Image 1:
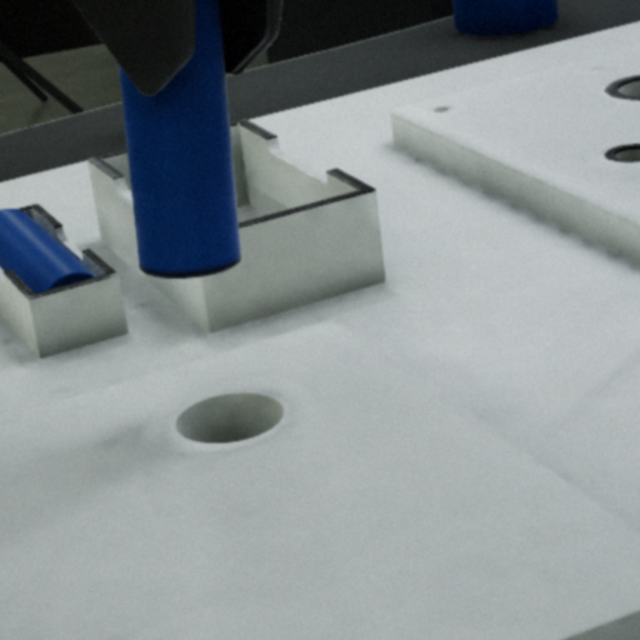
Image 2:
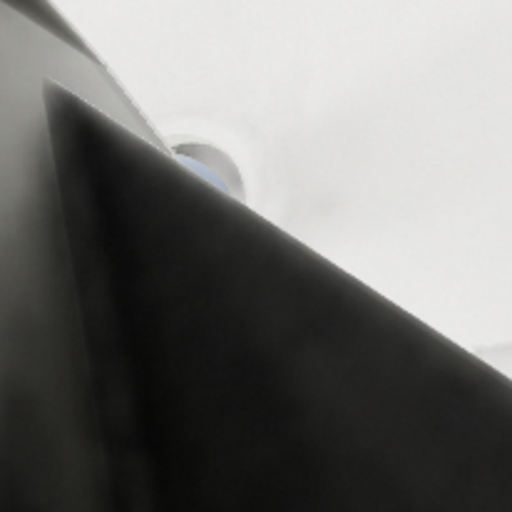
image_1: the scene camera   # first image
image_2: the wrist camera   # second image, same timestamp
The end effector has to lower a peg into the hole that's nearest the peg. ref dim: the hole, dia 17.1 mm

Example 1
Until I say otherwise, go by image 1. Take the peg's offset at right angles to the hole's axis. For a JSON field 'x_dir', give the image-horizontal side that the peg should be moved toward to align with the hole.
right

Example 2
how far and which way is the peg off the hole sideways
2.5 mm left

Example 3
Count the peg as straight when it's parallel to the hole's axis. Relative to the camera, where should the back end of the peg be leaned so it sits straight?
Toward the camera

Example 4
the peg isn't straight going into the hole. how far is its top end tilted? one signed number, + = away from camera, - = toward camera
+6°

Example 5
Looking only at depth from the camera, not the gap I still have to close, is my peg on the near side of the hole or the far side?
It's on the far side.

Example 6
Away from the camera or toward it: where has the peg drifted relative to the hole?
Away from it

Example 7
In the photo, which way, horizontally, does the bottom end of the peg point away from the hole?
Left

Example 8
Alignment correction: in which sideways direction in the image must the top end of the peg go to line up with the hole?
Left

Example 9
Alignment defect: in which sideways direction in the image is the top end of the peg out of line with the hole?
Right
